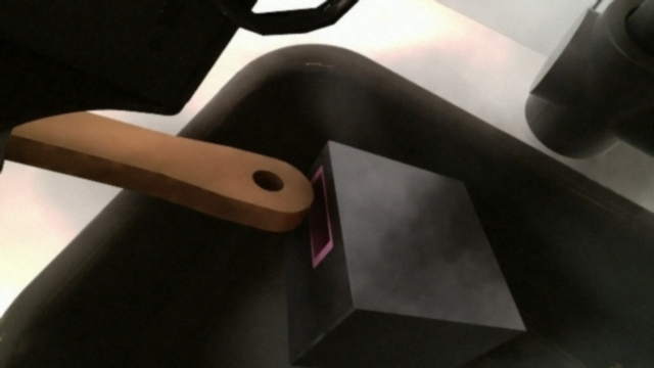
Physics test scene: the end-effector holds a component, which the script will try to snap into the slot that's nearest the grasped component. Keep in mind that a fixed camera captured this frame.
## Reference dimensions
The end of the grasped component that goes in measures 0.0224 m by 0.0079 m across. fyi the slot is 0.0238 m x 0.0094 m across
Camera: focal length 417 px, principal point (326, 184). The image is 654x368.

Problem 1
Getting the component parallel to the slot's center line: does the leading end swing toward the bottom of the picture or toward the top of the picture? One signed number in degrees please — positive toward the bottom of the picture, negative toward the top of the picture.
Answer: -1
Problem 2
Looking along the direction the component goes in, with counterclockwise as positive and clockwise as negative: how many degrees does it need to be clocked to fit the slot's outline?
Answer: -8°
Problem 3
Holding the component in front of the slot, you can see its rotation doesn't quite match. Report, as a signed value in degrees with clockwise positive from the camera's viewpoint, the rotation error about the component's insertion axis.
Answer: -8 degrees
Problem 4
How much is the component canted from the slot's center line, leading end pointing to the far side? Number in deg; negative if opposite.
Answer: -4
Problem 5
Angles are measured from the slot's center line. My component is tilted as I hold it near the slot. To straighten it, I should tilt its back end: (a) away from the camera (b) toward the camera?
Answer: b
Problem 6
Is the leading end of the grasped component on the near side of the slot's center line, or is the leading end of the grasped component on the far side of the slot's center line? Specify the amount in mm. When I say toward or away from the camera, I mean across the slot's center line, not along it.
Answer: far side, 4 mm
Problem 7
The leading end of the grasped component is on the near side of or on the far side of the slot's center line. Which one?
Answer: far side
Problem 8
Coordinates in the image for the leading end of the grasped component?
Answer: (308, 202)
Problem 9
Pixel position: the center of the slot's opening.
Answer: (318, 213)
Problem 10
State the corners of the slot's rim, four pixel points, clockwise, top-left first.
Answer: (321, 172), (330, 240), (314, 259), (307, 191)
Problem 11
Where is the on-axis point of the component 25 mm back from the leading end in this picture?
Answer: (222, 180)
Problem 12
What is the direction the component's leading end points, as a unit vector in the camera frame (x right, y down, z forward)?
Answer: [0.91, 0.25, 0.34]
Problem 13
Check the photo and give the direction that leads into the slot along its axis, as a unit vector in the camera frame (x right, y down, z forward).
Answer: [0.89, 0.23, 0.40]
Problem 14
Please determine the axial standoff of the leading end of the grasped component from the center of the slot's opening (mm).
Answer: 2 mm
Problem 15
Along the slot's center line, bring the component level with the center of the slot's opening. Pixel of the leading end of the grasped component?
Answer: (314, 203)
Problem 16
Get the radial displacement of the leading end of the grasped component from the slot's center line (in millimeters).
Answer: 5 mm
